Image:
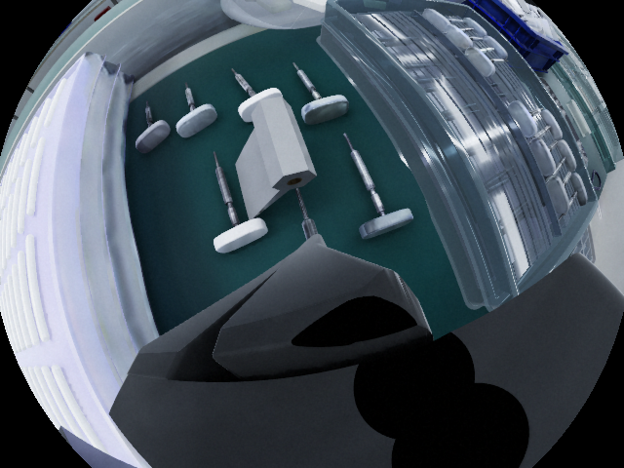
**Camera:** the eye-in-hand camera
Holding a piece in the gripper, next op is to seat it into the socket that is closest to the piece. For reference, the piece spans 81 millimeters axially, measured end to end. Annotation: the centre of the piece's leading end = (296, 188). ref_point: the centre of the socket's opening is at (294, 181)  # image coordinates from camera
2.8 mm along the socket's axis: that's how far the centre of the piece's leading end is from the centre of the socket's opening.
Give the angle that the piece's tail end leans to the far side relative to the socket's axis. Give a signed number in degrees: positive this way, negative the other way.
-12

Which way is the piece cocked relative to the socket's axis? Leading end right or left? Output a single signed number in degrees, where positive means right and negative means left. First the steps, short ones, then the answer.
Leading end at (296, 188)
20 mm back along its center line: (308, 223)
If it were straight, that would be at (309, 225)
The difference has a component of 0.2 px left
At about 2.09 px/mm, that's 0.2 / 2.09 = 0.1 mm
Its tail end leans asin(0.1 / 20) = 0° that way
Answer: 0

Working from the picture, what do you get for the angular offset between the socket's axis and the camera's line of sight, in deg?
69°

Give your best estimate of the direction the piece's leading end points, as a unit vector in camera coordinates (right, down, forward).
[-0.29, -0.90, 0.31]

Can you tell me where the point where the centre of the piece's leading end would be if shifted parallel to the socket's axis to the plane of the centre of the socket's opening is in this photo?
(295, 183)
